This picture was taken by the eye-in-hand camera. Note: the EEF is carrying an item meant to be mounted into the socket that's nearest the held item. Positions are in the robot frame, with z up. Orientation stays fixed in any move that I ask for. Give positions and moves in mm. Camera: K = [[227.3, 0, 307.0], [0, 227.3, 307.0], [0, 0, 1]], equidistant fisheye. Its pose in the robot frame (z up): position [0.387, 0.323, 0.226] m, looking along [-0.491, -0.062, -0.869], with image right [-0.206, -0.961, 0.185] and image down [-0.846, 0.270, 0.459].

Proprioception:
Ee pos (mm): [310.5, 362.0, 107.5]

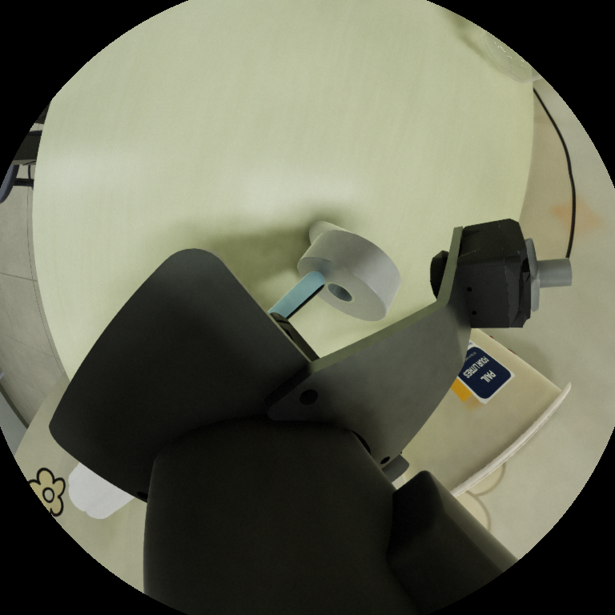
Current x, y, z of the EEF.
[310.5, 362.0, 107.5]
